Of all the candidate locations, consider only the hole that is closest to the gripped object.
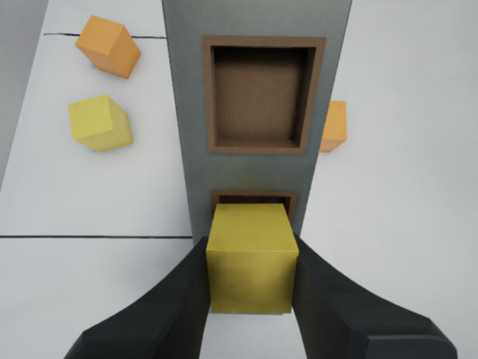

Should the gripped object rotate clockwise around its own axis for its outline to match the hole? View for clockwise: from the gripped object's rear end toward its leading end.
Yes
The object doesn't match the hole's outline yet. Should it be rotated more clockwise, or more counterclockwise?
It should be rotated more clockwise.
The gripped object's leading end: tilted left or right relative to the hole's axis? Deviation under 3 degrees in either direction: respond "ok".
ok
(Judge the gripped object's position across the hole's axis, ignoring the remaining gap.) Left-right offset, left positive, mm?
1.9 mm
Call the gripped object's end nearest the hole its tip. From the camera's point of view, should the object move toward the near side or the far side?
Toward the near side.
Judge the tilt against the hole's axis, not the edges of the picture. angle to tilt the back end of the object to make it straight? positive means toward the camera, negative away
-6°
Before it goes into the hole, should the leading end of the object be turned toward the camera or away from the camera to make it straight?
toward
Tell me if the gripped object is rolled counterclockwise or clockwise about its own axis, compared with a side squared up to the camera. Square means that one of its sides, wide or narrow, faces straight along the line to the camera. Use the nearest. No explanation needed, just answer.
Clockwise
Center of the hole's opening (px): [252, 224]
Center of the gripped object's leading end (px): [249, 230]
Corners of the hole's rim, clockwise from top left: [216, 195], [291, 196], [282, 249], [219, 247]
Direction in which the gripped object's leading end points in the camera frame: [0.02, -0.40, 0.92]
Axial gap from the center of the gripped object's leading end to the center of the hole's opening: 3.7 mm
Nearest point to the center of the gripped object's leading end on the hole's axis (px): [252, 228]
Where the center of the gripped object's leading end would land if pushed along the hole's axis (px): [249, 226]
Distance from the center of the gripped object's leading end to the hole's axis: 2.9 mm
